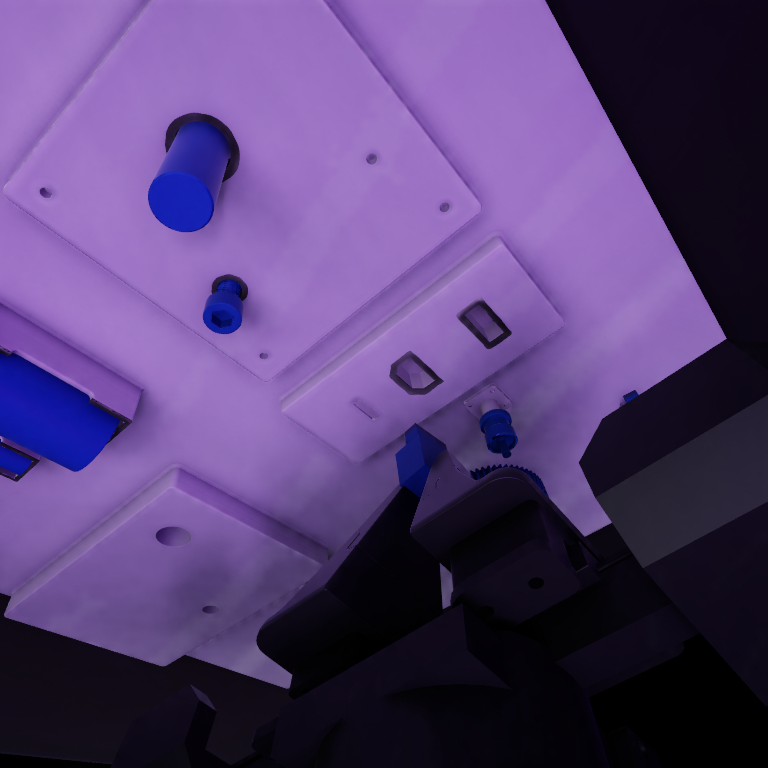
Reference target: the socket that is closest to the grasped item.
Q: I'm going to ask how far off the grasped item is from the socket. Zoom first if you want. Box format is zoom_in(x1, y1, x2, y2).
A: zoom_in(310, 340, 500, 530)
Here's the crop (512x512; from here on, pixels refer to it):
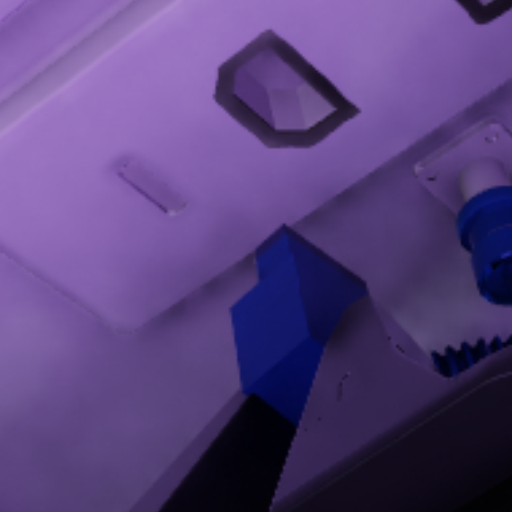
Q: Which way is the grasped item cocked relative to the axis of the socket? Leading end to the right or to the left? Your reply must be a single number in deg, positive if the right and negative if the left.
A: 0
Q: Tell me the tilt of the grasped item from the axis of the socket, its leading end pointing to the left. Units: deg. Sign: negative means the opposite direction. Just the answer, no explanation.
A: 0
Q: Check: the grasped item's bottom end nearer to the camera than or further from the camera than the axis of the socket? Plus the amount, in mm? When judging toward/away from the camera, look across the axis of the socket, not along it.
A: 2 mm further
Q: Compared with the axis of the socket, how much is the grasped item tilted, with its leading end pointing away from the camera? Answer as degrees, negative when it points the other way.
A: 7
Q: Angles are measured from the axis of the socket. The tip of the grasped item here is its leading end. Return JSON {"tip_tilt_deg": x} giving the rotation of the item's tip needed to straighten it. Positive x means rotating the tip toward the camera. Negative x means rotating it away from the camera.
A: {"tip_tilt_deg": 7}
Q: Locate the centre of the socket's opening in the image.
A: [279, 97]
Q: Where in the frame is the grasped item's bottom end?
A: [305, 270]
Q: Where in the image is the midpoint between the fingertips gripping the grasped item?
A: [334, 347]
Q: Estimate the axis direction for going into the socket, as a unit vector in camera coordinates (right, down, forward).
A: [-0.11, -0.64, 0.76]
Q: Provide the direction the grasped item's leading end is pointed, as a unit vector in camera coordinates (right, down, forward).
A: [-0.08, -0.56, 0.83]
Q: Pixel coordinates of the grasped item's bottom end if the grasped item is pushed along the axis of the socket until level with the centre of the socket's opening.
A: [269, 107]
